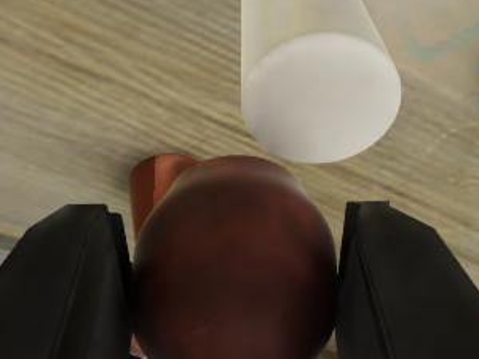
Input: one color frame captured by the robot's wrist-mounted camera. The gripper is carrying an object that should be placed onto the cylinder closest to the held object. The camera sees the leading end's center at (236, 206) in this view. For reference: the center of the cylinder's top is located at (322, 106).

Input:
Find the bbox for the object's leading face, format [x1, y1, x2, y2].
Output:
[163, 153, 307, 252]
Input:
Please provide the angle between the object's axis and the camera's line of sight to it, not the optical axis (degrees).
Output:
49.4
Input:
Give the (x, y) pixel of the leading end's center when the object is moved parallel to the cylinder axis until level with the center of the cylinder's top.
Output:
(237, 171)
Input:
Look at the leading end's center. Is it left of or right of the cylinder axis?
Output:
Left
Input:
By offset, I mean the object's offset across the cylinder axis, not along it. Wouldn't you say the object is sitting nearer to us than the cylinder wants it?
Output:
No
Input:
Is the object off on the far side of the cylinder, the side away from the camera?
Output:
Yes
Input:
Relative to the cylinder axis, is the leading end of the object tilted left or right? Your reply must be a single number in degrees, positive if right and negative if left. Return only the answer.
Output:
0.0
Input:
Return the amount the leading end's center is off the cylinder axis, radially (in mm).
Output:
22
